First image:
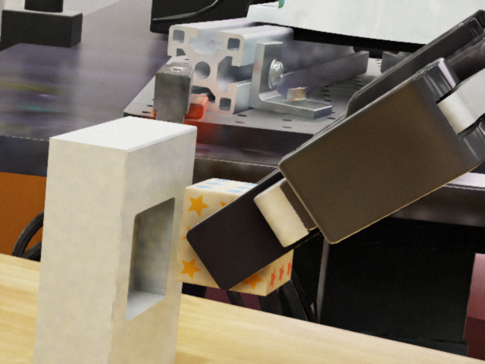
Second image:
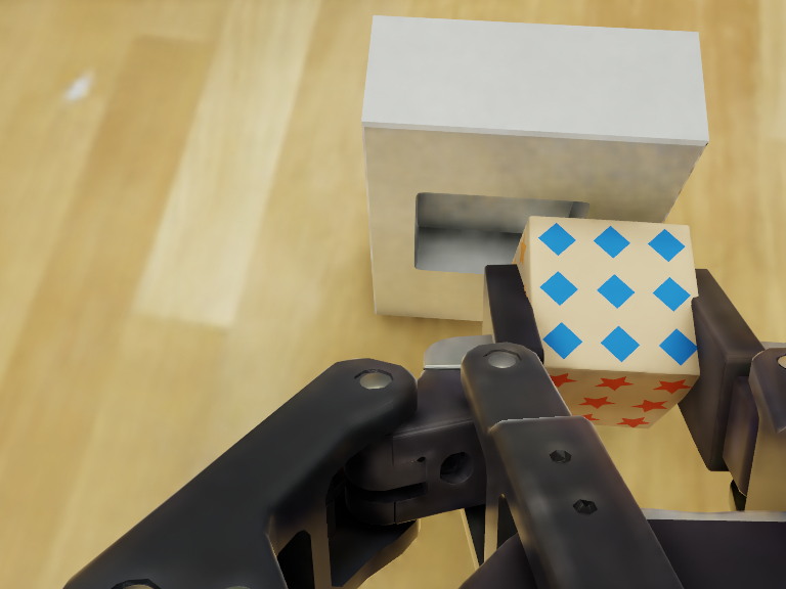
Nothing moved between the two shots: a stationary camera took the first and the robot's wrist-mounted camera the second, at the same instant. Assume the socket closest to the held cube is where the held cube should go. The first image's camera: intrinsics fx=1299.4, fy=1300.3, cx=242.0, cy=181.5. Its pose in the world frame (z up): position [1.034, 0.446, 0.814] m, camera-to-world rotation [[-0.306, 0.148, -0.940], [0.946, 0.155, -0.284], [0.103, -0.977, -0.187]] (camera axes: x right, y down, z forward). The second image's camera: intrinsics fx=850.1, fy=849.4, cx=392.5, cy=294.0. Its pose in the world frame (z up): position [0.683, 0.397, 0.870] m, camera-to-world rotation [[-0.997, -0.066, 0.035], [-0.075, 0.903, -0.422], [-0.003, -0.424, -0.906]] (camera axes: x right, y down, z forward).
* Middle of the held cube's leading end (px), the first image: [192, 227]
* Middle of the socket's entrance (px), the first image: [151, 257]
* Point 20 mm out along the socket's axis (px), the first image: [211, 269]
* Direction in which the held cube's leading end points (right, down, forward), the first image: [-0.95, -0.14, 0.28]
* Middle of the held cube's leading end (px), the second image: [589, 254]
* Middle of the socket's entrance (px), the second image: [495, 238]
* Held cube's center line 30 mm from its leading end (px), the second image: [595, 398]
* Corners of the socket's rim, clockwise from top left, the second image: [415, 191], [592, 202], [562, 279], [413, 269]
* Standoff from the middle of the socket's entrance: 6 mm
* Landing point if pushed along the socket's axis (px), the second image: [588, 227]
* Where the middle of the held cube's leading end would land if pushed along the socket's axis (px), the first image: [174, 224]
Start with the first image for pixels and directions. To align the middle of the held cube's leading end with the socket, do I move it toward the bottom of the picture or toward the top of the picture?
Down
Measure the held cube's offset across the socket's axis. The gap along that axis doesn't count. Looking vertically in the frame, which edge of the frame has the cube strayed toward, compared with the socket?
The top edge
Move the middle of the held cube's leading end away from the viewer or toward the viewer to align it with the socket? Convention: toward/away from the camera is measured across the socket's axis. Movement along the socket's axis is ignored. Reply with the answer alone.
Toward
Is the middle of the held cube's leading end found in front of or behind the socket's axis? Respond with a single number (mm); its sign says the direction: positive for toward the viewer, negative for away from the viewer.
-16
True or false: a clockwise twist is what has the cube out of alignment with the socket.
True
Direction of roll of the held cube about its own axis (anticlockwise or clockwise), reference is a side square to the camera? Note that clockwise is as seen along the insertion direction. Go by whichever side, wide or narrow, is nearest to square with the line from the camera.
Anticlockwise
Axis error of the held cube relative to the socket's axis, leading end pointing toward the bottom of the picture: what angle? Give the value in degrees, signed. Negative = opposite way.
1
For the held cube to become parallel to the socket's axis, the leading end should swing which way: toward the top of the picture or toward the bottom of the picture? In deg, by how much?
Up, 1 degree
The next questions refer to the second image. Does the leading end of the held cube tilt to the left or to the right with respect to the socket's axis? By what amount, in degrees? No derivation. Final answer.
Left, 1 degree
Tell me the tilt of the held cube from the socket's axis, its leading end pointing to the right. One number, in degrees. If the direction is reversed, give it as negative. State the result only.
-1
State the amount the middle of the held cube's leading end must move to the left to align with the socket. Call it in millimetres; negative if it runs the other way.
19
